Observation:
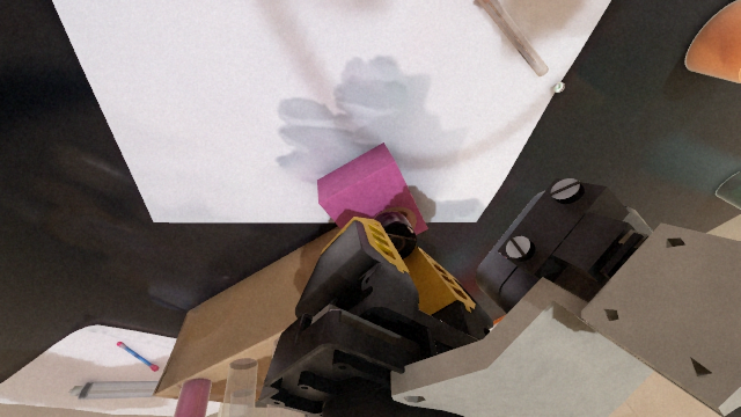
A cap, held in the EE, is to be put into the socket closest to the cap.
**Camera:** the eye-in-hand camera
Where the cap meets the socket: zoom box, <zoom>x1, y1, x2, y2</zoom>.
<zoom>310, 170, 430, 290</zoom>
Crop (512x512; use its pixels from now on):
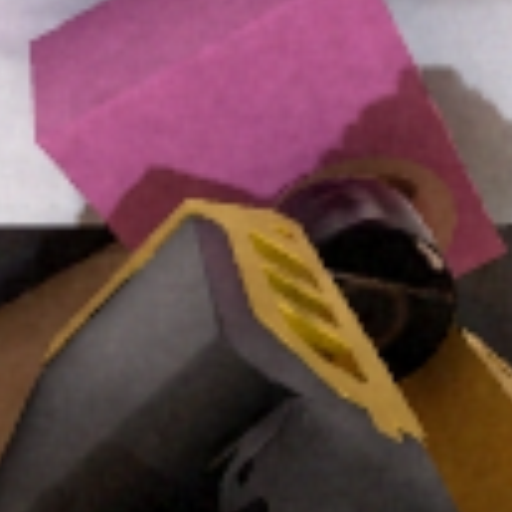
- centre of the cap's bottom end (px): [340, 256]
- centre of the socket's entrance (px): [356, 239]
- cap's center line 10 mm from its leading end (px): [352, 284]
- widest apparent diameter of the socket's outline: 166 px
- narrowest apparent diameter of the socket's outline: 117 px
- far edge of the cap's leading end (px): [368, 324]
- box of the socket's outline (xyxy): [275, 173, 436, 298]
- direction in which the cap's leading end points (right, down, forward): [-0.13, -0.38, 0.91]
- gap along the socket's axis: 12.7 mm
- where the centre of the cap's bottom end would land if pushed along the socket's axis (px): [322, 210]
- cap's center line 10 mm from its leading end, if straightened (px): [356, 296]

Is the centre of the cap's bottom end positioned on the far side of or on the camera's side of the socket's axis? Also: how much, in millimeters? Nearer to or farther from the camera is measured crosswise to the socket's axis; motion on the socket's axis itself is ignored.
10.4 mm to the camera's side

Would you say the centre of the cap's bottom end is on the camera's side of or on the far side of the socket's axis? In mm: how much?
10.4 mm to the camera's side

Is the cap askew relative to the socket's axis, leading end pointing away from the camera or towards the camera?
away

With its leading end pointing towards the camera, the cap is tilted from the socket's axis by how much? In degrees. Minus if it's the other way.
-16
